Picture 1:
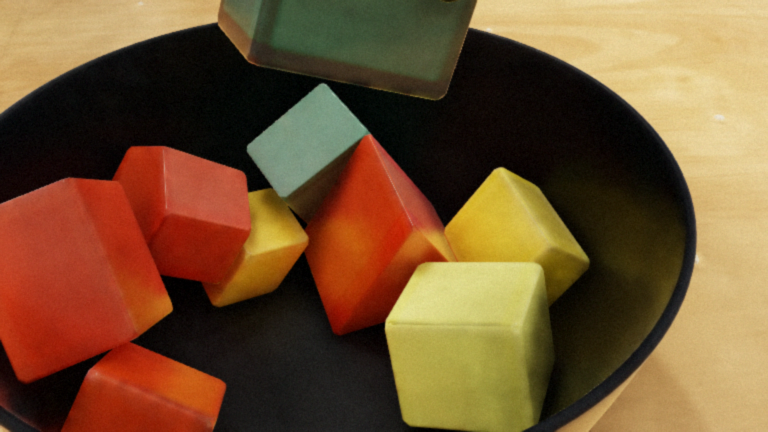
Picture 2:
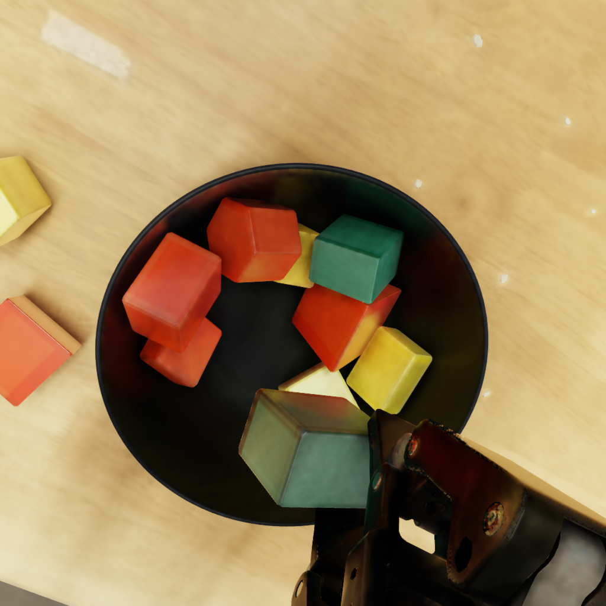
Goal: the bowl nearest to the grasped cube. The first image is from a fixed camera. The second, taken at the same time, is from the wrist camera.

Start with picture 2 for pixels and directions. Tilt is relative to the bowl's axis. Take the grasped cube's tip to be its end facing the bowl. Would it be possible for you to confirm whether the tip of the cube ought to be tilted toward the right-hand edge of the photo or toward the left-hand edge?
It ought to be tilted toward the right-hand edge.

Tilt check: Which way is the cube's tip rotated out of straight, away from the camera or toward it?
The tip is rotated 3° toward the camera.

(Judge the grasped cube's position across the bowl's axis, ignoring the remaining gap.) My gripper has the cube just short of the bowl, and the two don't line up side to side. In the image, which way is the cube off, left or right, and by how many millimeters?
Left, 5 mm

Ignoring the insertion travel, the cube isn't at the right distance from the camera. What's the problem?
It's too far from the camera.

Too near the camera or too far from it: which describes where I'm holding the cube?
Too far from it.

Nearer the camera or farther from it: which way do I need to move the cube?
Nearer the camera.
